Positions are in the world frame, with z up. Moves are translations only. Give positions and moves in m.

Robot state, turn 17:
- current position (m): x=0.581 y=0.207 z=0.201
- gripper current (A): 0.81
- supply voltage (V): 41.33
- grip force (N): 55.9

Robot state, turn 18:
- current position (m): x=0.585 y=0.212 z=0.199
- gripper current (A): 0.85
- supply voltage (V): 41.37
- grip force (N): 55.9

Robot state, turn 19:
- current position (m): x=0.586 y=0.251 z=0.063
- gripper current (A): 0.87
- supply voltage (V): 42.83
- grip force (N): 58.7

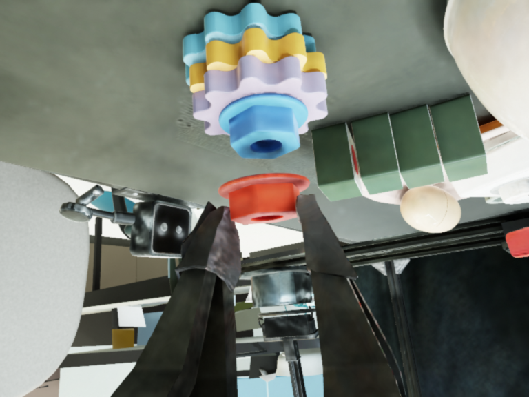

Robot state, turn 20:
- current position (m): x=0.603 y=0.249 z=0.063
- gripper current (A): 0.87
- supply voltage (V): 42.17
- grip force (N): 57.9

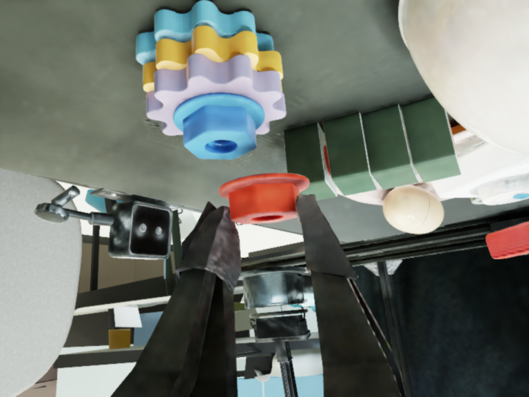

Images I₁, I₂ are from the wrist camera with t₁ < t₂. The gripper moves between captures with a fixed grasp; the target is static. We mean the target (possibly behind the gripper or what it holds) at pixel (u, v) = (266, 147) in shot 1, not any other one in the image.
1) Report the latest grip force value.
57.9 N
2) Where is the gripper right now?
x=0.603 y=0.249 z=0.063
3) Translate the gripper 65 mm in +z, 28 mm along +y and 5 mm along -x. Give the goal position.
x=0.598 y=0.277 z=0.128
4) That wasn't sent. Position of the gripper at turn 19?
x=0.586 y=0.251 z=0.063
